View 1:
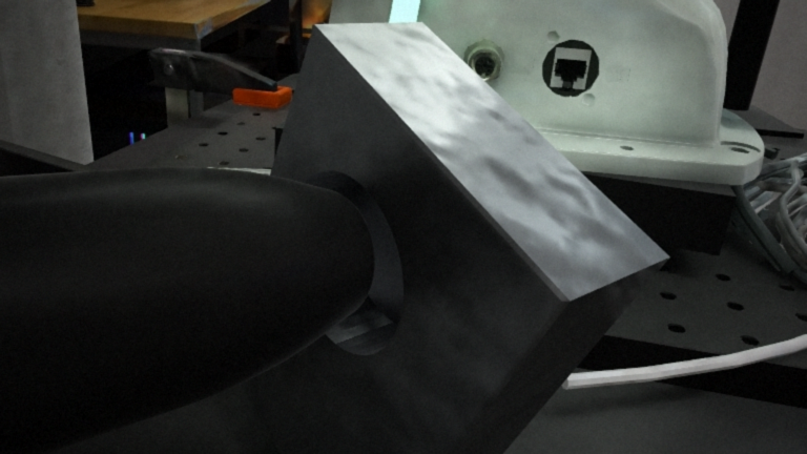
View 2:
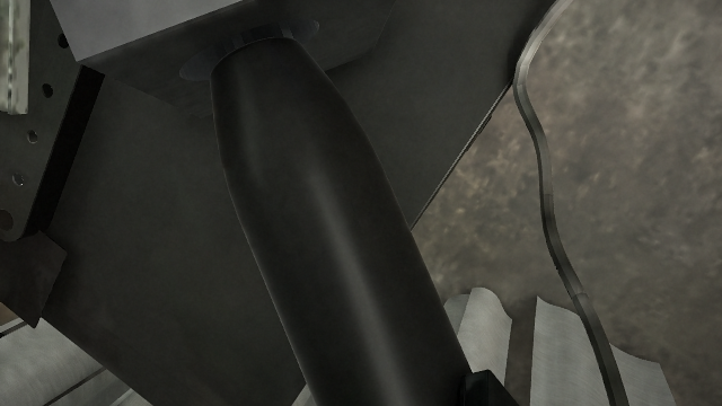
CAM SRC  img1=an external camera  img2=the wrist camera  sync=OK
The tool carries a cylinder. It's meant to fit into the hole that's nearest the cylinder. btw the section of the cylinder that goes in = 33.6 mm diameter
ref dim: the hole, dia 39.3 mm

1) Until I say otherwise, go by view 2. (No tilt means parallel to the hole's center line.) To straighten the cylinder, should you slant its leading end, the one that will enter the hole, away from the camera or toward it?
toward

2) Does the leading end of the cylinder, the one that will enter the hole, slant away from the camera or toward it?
away

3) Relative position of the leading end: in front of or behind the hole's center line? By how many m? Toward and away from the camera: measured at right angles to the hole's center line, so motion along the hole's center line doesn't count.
0.005 m in front

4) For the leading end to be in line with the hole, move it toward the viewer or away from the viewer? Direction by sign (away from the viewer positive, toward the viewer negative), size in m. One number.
0.005

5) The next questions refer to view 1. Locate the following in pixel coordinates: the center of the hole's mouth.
[341, 264]

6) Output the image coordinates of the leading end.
[336, 252]

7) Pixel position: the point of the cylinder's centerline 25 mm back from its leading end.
[227, 273]

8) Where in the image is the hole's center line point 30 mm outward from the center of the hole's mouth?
[207, 302]

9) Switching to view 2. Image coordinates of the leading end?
[254, 58]

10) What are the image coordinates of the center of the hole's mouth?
[251, 51]

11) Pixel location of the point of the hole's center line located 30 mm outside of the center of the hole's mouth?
[293, 156]

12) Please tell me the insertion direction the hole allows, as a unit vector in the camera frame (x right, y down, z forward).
[-0.36, -0.93, -0.09]

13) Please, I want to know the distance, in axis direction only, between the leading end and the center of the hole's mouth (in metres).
0.003

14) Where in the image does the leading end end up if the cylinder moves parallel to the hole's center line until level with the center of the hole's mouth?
[249, 47]

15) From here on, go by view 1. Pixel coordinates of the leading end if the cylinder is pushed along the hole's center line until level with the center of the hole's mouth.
[348, 249]

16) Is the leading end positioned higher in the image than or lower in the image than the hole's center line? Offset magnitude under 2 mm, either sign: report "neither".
higher

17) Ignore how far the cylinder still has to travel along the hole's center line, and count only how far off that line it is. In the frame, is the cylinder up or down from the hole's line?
It's up from the line in the frame.
